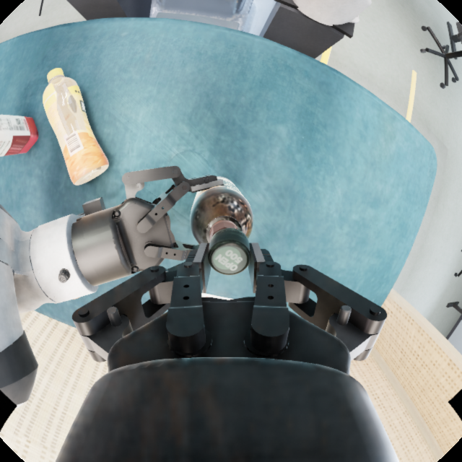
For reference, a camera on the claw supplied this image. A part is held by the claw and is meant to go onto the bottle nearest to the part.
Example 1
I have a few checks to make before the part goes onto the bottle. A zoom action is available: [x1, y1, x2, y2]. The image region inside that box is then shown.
[180, 190, 280, 290]
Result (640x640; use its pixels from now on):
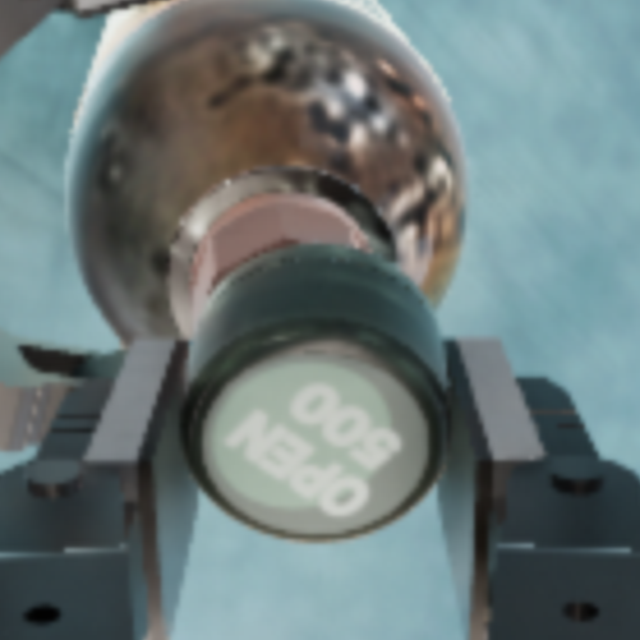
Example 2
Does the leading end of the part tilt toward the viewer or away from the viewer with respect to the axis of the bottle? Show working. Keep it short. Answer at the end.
Leading end at (317, 352)
10 mm back along its center line: (317, 400)
If it were straight, that would be at (326, 388)
The difference has a component of 10.1 px away from the viewer
At about 8.0 px/mm, that's 10.1 / 8.0 = 1.3 mm
Its rear end leans asin(1.3 / 10) = 7° that way, so its leading end points toward the viewer
So: Toward
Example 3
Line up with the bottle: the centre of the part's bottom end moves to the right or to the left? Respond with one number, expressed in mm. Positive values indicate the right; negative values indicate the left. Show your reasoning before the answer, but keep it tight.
Leading end at (317, 352), bottle at (294, 331)
Gap along the axis ≈ 7.0 mm
Pushed straight on, it lands at (312, 329)
Its miss has a component of 17.9 px to the right
Scale that way ≈ 8.12 px/mm
Offset = 17.9 / 8.12 = 2.2 mm
So: -2.2
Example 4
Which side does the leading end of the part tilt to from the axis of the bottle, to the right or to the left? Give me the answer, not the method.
Right
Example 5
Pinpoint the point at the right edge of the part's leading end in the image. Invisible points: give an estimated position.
(441, 332)
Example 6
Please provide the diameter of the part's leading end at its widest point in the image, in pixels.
249 px
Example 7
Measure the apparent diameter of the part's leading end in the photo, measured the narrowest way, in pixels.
210 px
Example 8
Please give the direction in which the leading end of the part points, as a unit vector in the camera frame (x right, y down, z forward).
[0.00, -0.48, 0.88]
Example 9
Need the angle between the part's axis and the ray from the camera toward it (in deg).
32°
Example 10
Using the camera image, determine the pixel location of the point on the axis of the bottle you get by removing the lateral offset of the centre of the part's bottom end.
(299, 354)
